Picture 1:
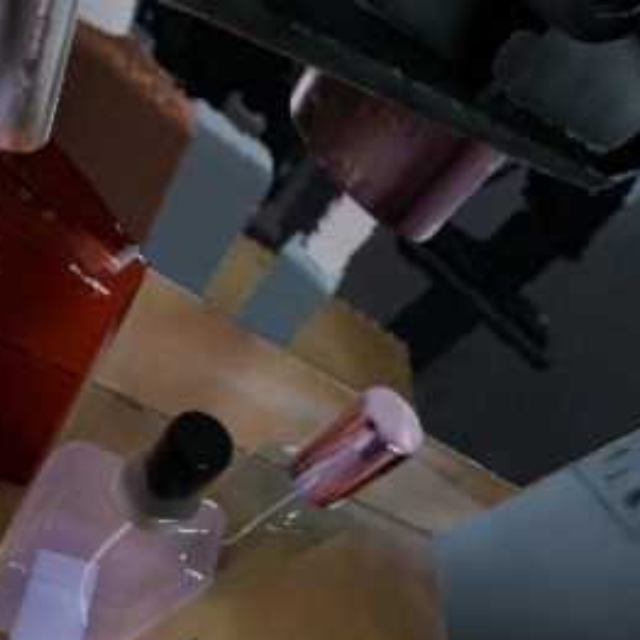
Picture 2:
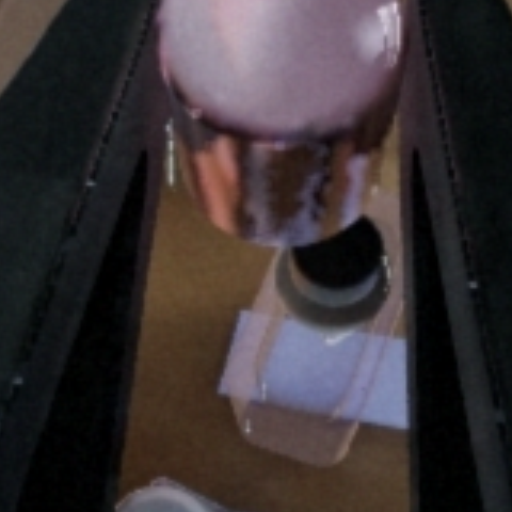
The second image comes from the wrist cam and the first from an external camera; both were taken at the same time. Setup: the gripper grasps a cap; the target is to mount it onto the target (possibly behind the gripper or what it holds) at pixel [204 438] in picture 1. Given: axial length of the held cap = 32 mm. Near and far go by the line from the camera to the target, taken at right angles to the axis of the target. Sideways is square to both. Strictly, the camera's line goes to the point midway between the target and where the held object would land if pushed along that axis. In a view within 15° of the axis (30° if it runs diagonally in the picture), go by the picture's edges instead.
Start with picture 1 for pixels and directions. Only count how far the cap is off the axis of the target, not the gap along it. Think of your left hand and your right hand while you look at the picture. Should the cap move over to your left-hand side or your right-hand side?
It should move over to the right-hand side.
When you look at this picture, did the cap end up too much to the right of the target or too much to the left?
left
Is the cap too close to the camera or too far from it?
Too far
